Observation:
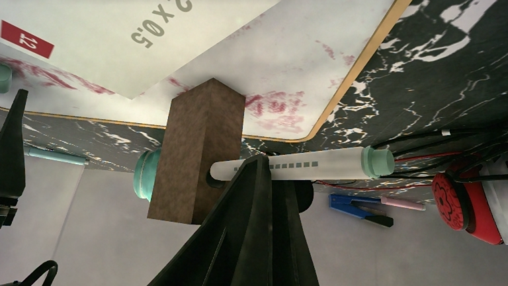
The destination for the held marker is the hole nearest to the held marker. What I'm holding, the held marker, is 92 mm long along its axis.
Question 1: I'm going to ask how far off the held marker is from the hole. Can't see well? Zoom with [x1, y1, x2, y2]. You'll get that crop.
[160, 130, 260, 230]
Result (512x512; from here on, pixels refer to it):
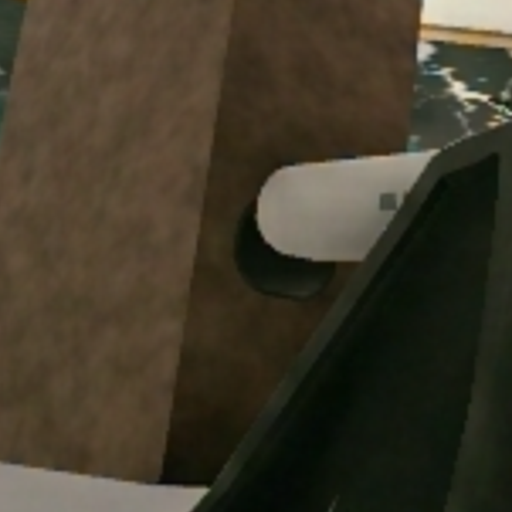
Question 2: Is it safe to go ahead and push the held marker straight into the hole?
No. Swing the held marker's rear end 5° to the far side, pivoting on its leading end. Move the held marker 3.8 mm toward the bottom of the picture and 2.5 mm to the far side. Then guide it straight in.
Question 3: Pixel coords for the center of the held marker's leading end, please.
[300, 214]
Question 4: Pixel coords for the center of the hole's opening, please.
[287, 247]
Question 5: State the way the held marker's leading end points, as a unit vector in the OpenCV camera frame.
[-0.69, 0.12, 0.71]
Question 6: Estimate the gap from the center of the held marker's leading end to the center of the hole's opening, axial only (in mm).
5.8
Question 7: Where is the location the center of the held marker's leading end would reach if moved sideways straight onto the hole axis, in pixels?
[319, 245]
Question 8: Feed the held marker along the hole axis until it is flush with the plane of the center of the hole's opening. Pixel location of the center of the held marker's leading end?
[268, 217]
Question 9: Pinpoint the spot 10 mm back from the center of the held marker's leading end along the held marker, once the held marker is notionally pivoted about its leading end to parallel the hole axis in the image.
[358, 208]
